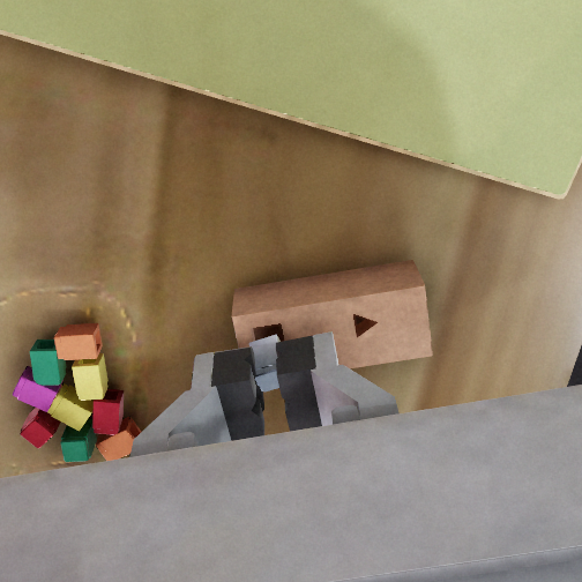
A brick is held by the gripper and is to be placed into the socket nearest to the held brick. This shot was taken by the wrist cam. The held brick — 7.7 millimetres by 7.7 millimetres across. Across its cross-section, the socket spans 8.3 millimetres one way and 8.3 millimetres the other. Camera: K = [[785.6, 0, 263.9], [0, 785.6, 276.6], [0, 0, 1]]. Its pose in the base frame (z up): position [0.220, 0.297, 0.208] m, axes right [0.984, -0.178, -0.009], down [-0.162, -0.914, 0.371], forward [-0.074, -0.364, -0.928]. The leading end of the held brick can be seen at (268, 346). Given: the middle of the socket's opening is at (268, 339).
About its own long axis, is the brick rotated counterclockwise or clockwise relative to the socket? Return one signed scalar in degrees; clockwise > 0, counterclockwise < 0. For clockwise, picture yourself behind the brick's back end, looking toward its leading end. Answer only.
-12.1
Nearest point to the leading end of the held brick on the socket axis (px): (268, 346)

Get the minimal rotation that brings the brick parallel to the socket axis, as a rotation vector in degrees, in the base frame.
[-24, 0, 0]

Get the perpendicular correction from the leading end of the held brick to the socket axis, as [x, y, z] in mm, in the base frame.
[0.1, 0.0, 0.0]

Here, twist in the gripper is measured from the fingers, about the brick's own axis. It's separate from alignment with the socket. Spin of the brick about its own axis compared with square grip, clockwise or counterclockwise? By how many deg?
Counterclockwise, 10.9°
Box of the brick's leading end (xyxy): [248, 333, 286, 359]

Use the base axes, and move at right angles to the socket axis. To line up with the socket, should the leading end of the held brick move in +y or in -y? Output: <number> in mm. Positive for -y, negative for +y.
0.0

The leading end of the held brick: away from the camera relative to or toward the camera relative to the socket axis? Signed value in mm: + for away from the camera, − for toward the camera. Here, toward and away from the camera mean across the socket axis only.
0.0

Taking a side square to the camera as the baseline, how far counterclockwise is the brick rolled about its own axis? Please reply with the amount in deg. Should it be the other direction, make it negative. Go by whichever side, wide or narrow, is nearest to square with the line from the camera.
18.2

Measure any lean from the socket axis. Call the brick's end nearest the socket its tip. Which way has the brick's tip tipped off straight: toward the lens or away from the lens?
Toward the lens, by 23.2°.
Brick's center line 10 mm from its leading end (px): (270, 377)
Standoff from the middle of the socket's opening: 4.0 mm
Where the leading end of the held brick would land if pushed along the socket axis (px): (268, 339)
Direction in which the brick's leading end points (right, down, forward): [-0.07, -0.71, 0.71]

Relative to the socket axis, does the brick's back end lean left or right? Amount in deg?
Right, 4.4°

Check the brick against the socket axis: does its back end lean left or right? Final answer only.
Right
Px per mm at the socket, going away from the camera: 3.4
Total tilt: 23.6°
